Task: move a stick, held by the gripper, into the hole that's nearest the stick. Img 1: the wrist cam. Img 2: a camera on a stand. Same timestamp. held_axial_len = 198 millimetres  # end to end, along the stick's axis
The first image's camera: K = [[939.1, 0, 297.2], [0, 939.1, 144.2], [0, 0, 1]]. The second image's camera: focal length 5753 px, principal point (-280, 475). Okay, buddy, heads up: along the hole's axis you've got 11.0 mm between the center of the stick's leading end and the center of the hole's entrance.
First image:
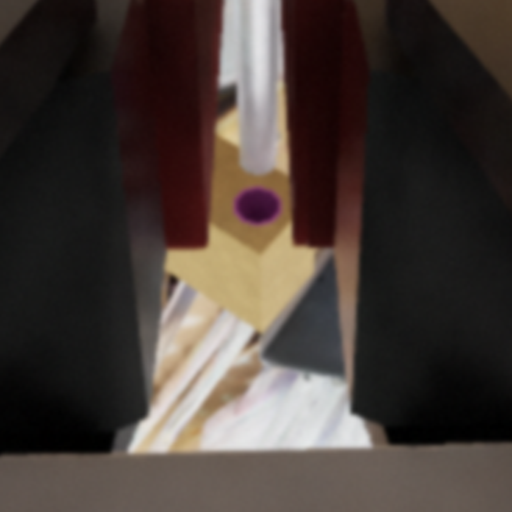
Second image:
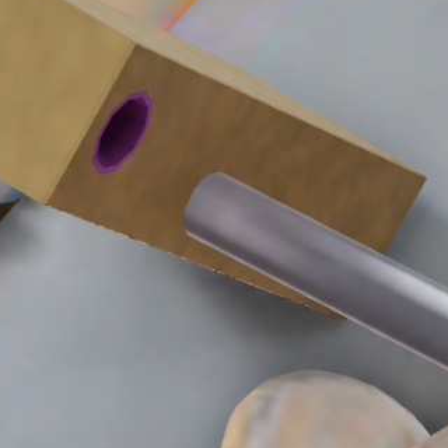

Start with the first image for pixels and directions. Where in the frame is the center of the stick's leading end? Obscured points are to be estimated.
(258, 160)
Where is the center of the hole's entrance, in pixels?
(257, 205)
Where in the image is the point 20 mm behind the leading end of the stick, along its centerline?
(257, 91)
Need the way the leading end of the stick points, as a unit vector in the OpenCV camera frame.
[-0.03, 0.60, 0.80]
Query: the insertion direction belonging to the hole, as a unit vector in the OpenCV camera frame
[-0.02, 0.65, 0.76]
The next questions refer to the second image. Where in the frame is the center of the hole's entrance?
(122, 132)
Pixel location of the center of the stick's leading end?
(203, 202)
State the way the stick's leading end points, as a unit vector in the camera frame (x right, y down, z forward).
[-0.75, -0.43, 0.50]
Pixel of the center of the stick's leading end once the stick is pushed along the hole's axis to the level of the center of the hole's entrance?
(117, 152)
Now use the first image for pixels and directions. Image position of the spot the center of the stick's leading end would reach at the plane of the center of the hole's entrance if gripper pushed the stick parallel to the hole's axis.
(259, 196)
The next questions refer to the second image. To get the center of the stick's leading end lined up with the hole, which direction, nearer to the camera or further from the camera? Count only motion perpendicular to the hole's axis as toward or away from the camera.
Nearer
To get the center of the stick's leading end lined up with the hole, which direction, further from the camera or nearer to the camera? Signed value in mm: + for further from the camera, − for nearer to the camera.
-1.3
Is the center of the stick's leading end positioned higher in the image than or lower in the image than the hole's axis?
Lower
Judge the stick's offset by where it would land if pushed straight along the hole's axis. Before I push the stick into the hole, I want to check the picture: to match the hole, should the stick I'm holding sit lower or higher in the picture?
higher
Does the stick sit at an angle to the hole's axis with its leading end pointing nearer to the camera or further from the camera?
Further
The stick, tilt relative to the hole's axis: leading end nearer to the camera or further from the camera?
Further
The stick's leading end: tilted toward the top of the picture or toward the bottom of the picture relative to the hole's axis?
Down
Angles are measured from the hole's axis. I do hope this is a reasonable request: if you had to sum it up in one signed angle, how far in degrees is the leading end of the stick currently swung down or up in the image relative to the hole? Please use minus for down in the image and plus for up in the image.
-3°
